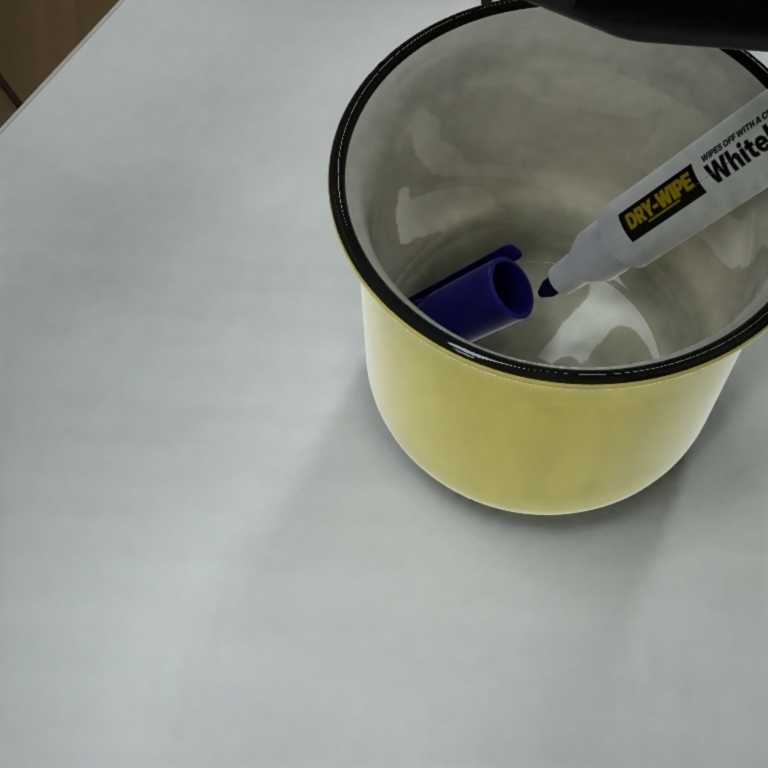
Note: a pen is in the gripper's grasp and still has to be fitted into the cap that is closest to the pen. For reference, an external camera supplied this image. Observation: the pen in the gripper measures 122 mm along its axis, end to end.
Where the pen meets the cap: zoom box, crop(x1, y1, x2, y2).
crop(460, 200, 650, 390)
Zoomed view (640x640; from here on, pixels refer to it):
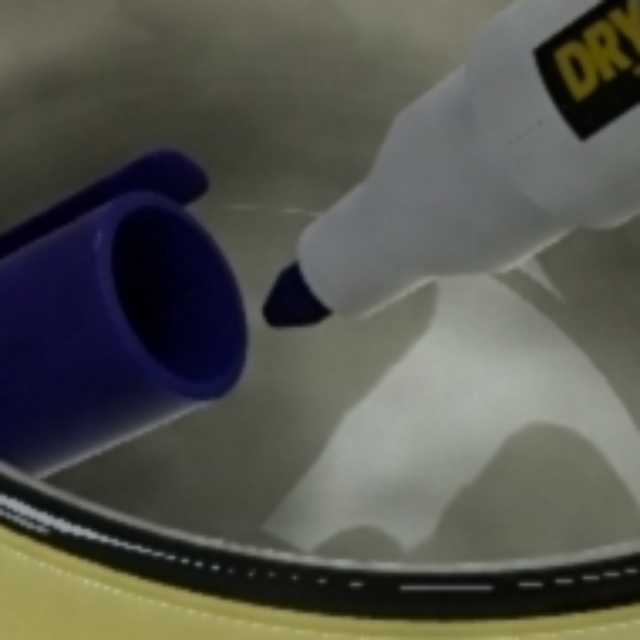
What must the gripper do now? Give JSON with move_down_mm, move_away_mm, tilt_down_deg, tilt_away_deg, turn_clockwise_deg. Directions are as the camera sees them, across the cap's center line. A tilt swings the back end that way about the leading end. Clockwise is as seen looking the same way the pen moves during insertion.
{"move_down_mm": -4.3, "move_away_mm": -0.9, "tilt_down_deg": 7, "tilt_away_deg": 7, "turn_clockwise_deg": 0}
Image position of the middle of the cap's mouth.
x=176, y=294
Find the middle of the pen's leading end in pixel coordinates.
x=268, y=318
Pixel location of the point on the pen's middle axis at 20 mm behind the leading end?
x=465, y=183
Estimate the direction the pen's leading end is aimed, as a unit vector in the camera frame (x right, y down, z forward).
[-0.52, 0.37, 0.77]
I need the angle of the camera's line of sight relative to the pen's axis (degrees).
49.4
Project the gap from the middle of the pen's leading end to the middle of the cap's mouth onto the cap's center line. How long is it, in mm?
5.4 mm
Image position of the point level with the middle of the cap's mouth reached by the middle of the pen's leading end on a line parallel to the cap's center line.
x=209, y=346
